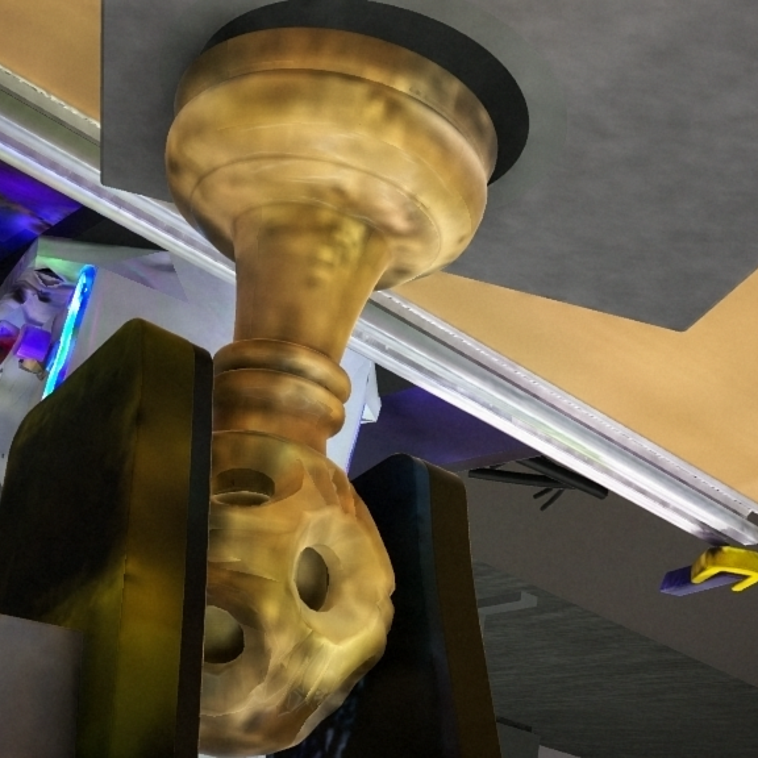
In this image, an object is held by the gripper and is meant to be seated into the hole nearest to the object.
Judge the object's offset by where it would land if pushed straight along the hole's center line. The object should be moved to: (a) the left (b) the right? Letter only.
b
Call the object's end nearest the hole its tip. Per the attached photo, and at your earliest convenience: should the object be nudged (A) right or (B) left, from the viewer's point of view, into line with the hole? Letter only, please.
A
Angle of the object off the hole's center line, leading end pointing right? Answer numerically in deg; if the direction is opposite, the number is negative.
-0.5
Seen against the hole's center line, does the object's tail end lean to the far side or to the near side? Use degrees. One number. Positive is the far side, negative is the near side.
-0.7
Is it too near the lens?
No
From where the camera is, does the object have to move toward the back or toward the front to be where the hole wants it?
front
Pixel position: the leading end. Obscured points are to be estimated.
(335, 133)
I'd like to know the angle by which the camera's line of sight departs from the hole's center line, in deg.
54.8°
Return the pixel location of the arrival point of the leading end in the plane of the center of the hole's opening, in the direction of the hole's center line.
(336, 125)
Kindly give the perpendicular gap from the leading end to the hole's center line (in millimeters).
3 mm
